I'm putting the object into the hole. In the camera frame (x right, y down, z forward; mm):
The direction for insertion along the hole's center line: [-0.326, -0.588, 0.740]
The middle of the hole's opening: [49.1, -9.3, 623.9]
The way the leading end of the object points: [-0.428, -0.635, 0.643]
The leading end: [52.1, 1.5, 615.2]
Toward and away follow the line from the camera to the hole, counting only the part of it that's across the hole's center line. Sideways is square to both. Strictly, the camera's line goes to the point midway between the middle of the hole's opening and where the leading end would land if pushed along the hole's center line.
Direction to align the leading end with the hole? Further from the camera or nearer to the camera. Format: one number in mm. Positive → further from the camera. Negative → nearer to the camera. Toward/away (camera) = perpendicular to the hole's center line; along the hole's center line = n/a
-1.9

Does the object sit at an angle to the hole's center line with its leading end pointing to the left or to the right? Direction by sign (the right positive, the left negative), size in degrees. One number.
-3

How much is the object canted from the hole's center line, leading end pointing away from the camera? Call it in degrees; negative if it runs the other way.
-8

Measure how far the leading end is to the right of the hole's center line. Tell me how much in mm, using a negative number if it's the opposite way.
-2.9
